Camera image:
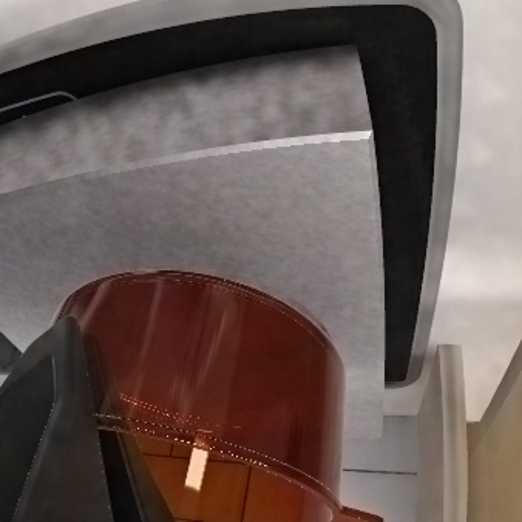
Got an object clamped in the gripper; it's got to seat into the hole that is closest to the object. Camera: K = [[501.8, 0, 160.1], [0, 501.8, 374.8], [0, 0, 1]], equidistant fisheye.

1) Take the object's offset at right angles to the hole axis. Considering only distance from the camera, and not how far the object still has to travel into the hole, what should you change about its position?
Move it farther from the camera
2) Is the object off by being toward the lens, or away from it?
Toward the lens, 21 mm.
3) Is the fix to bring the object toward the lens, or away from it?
Away from the lens, 21 mm.
